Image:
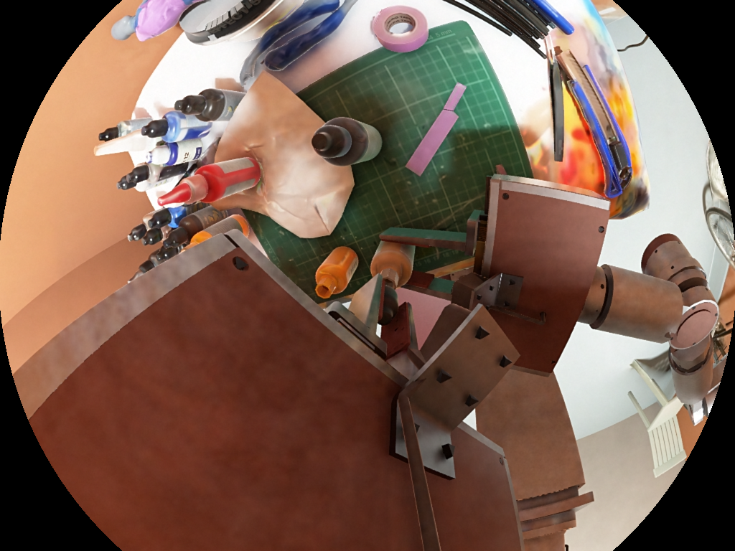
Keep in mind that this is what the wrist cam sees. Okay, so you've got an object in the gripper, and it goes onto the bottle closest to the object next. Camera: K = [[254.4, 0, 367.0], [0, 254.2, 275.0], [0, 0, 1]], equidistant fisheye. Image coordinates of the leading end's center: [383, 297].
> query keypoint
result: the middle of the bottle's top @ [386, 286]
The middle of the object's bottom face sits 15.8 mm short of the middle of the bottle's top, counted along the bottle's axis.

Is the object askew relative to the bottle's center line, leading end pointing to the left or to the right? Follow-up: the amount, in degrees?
7° left
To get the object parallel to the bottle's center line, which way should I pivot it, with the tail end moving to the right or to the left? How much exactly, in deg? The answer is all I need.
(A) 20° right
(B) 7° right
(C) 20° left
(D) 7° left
D
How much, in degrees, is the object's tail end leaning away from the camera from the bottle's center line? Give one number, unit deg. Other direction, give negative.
-10
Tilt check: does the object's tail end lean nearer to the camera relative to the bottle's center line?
Yes
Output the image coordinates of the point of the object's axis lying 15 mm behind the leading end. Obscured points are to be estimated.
[383, 308]
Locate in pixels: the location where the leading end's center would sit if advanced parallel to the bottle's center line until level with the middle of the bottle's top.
[386, 285]
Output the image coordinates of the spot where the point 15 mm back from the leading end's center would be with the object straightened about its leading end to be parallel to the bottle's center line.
[379, 311]
